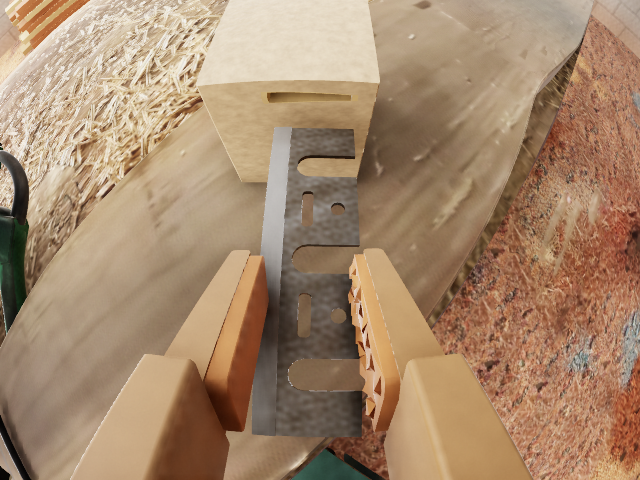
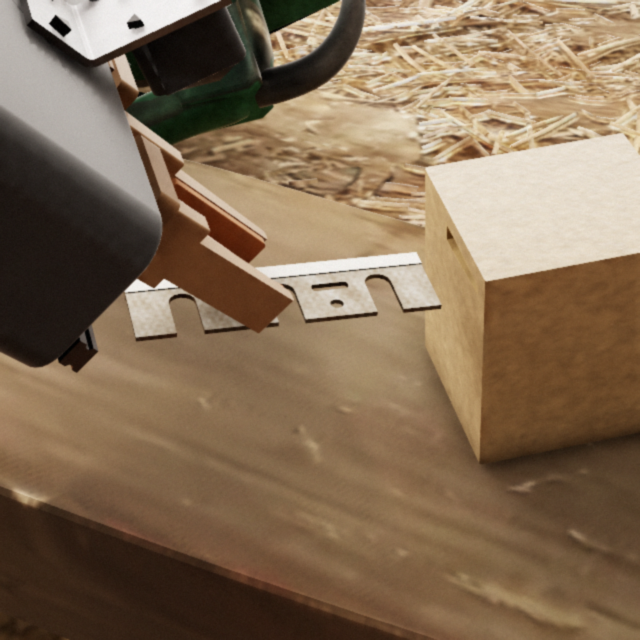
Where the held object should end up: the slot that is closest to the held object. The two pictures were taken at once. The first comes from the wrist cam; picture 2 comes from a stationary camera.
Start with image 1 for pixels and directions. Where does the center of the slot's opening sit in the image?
[309, 97]
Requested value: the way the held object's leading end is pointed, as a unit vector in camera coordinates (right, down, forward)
[0.01, -0.92, 0.38]
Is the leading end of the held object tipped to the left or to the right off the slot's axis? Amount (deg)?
0 degrees
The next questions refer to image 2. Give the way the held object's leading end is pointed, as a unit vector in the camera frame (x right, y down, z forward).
[0.97, -0.10, 0.23]
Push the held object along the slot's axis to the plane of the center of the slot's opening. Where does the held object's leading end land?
[462, 274]
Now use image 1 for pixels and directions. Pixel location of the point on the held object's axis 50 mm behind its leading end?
[308, 291]
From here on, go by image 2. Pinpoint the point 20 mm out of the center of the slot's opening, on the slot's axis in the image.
[392, 271]
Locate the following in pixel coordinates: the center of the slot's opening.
[460, 259]
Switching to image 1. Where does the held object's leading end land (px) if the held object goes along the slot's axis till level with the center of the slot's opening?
[314, 105]
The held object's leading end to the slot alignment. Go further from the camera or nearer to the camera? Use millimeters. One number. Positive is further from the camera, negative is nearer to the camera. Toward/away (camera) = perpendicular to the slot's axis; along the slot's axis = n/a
-4.1
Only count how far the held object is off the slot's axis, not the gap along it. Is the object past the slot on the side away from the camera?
Yes
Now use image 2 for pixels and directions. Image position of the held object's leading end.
[428, 280]
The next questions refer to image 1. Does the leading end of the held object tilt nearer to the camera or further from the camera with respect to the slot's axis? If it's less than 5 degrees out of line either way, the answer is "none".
Further
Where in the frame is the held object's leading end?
[313, 129]
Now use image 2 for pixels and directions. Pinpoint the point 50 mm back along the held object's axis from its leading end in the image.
[253, 298]
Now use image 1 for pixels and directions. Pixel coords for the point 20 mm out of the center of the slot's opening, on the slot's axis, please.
[306, 148]
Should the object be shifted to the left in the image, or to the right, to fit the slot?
It should be shifted to the left.
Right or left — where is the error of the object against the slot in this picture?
Right
